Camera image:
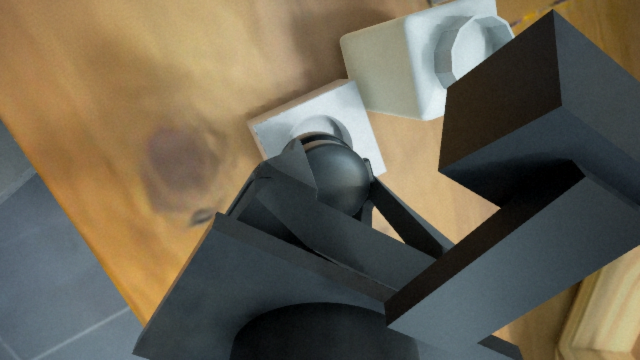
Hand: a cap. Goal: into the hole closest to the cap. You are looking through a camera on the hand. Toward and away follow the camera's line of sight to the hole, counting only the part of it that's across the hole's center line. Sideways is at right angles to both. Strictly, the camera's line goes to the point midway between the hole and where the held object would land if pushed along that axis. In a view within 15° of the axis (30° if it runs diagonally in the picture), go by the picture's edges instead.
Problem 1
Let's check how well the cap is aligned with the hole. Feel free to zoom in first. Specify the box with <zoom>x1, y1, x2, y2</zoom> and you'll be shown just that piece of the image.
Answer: <zoom>200, 40, 400, 240</zoom>
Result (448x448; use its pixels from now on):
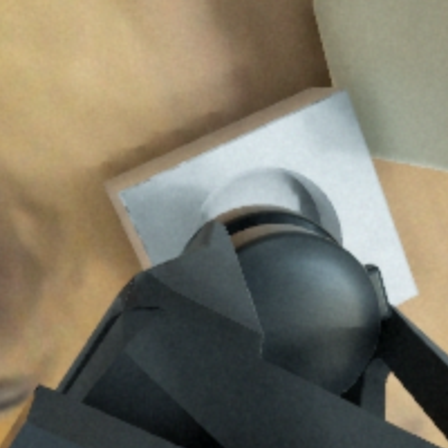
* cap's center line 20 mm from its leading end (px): [277, 313]
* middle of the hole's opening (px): [268, 247]
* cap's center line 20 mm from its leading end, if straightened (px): [285, 307]
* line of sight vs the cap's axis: 20°
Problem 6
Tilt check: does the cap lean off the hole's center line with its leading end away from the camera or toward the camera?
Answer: away
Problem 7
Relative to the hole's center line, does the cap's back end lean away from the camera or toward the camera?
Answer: toward
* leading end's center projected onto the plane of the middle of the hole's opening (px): [226, 267]
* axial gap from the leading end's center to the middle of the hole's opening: 29.5 mm
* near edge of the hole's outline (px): [201, 206]
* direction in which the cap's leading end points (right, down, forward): [-0.22, -0.30, 0.93]
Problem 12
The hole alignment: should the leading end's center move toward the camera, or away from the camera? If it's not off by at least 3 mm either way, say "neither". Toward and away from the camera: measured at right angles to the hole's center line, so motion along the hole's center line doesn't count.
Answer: away
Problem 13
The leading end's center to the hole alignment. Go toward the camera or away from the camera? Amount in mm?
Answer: 7.8 mm away
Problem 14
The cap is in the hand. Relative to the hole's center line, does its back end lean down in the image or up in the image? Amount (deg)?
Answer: 6° down
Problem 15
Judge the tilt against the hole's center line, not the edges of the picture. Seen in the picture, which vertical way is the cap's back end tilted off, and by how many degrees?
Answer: Down, 6°
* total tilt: 7°
